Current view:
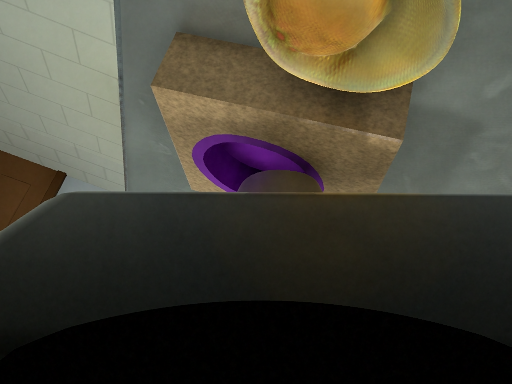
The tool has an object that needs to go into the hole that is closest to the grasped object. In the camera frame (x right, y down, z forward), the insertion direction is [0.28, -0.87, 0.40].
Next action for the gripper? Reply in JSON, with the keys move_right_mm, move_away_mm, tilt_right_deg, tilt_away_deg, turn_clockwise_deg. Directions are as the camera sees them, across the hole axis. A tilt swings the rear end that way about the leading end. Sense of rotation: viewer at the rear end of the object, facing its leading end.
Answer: {"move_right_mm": -10.6, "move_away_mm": 14.3, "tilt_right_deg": -15, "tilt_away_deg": 4, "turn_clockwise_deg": 0}
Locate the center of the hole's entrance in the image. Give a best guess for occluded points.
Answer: (256, 175)
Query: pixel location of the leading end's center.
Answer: (279, 187)
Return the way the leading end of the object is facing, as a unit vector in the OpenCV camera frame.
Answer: [0.02, -0.89, 0.46]
